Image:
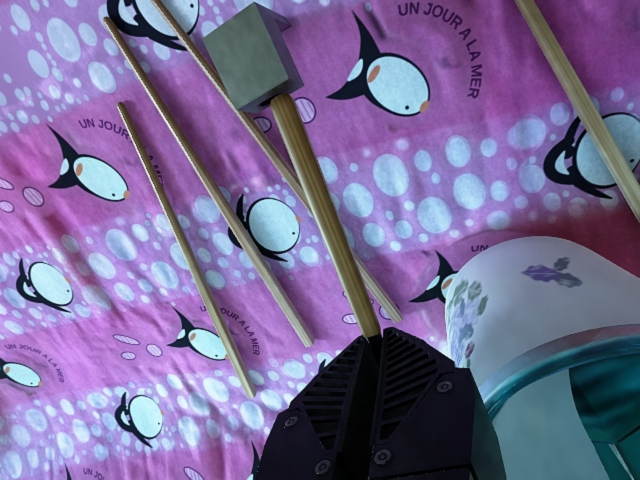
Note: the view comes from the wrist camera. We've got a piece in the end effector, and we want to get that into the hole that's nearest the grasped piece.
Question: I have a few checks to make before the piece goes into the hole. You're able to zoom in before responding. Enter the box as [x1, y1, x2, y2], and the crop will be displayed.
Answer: [220, 30, 350, 160]
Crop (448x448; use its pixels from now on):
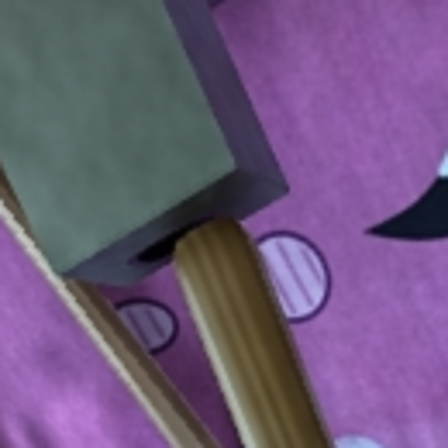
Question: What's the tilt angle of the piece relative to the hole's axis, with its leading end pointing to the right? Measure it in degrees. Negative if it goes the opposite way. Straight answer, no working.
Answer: 3
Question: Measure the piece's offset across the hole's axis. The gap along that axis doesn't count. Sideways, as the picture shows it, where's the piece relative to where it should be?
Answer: Too far right
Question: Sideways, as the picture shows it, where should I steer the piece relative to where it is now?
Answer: Further left
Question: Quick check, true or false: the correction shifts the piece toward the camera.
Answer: False
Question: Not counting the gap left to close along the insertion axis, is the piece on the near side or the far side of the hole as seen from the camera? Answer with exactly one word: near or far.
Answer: near
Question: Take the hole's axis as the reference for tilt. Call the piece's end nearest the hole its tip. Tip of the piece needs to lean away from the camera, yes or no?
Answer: No
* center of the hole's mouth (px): x=179, y=239
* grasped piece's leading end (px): x=205, y=230
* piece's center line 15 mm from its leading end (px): x=250, y=344
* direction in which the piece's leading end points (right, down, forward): [-0.37, -0.93, 0.00]
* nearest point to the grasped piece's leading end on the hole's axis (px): x=185, y=252
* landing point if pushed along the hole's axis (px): x=199, y=217
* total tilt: 8°
